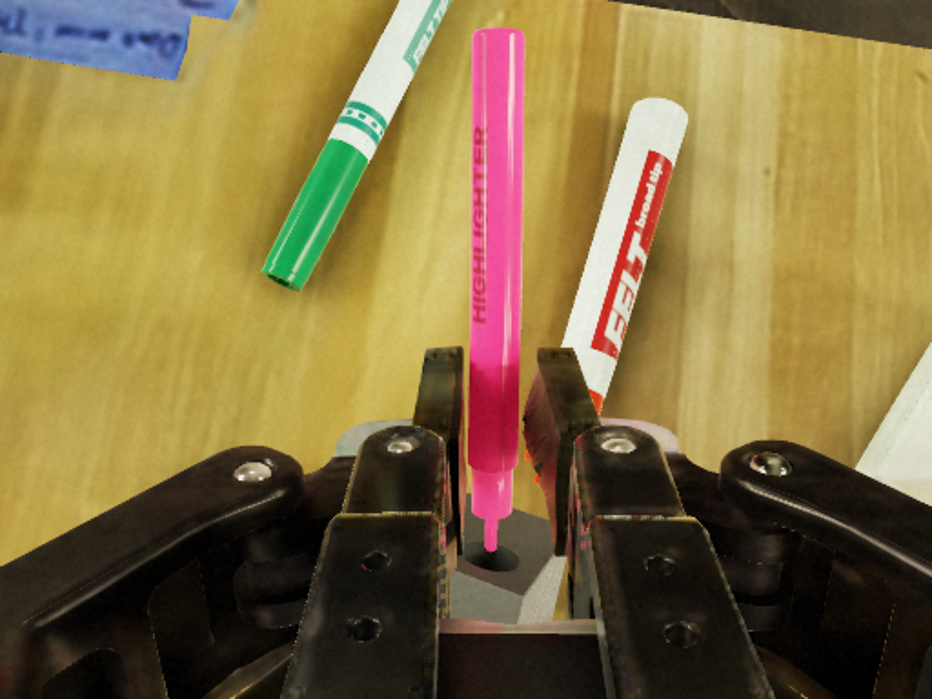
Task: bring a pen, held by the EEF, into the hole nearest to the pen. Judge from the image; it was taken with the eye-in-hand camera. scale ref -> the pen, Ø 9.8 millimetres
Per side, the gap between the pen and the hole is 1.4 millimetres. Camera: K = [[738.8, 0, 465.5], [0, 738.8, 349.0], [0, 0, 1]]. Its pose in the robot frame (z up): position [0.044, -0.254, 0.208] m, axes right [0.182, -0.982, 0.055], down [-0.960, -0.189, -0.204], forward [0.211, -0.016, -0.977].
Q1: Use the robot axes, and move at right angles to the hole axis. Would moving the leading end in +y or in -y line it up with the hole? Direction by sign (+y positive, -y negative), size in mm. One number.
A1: -0.4

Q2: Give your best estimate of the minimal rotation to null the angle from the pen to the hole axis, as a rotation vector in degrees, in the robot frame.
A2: [4, 7, -10]

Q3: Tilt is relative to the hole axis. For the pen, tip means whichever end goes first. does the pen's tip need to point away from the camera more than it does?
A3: no

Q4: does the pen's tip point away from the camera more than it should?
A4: yes

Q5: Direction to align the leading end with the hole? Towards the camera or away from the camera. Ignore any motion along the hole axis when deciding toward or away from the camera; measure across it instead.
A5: away

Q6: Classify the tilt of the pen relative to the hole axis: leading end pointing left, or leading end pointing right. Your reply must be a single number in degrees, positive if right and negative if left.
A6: +10

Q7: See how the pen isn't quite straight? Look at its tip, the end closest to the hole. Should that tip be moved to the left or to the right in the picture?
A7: Left

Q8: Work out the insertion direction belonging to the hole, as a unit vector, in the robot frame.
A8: [-0.92, 0.00, -0.39]

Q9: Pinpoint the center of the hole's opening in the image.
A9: (490, 556)

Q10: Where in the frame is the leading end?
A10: (491, 551)

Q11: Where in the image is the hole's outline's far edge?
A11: (493, 543)

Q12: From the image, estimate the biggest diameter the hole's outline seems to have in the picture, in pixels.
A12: 61

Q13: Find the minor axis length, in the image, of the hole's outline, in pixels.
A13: 27

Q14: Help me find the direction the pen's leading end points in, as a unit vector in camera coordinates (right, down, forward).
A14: [0.00, 0.95, 0.30]

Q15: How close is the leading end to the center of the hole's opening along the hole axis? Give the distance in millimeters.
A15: 2.3 mm

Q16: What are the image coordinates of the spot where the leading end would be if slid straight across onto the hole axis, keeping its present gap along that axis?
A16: (492, 546)

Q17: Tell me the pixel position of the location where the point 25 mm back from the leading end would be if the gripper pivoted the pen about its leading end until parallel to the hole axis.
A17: (515, 435)

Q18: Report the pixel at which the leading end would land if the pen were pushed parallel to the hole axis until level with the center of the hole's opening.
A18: (488, 561)
